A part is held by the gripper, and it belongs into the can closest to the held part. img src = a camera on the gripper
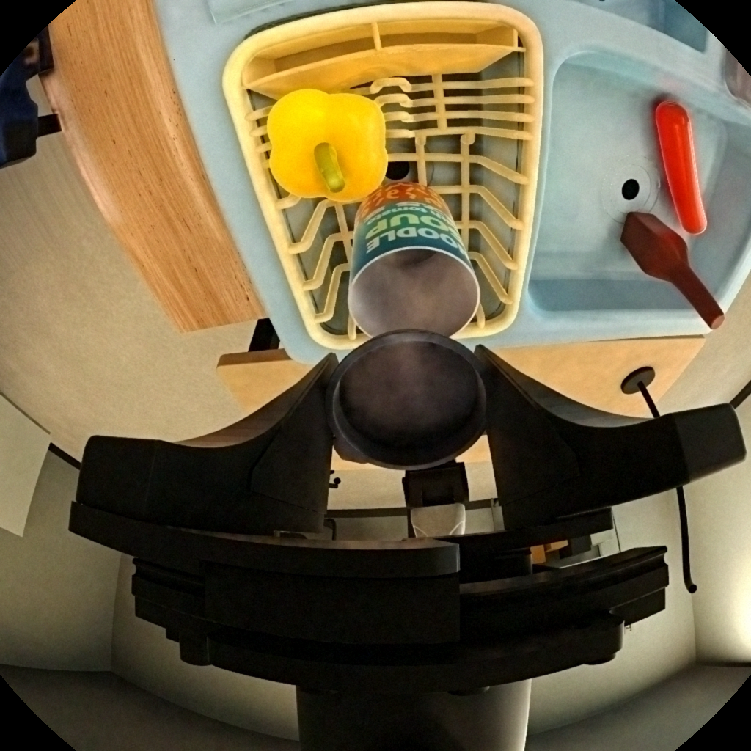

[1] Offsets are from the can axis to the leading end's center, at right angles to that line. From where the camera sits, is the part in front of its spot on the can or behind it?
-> behind

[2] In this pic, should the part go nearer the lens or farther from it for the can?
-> Nearer

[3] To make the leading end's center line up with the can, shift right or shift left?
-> Right

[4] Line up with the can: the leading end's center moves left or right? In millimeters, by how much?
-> Right, 7 mm

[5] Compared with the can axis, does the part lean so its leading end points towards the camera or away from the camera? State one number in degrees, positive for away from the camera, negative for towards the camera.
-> 22

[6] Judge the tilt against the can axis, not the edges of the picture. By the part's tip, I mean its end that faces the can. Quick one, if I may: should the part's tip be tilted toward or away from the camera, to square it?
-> Toward

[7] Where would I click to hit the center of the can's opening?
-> (414, 303)

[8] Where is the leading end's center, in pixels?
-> (408, 394)

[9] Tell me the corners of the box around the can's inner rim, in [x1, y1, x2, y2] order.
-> [350, 248, 477, 346]

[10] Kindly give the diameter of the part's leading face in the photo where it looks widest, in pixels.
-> 141 px

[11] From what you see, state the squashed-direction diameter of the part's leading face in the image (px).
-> 118 px

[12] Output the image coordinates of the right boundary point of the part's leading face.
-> (479, 386)

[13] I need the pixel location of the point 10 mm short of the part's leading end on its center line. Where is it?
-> (410, 409)

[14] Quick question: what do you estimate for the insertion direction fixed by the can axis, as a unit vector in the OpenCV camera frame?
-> [-0.01, -0.80, 0.61]

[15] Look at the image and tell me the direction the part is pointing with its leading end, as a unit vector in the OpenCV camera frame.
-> [0.04, -0.51, 0.86]

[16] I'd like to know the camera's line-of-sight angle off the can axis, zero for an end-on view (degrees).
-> 41°

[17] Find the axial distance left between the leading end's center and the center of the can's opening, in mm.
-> 42 mm

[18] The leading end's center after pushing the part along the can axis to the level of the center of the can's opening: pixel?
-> (402, 324)

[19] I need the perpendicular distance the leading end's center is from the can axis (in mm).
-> 14 mm
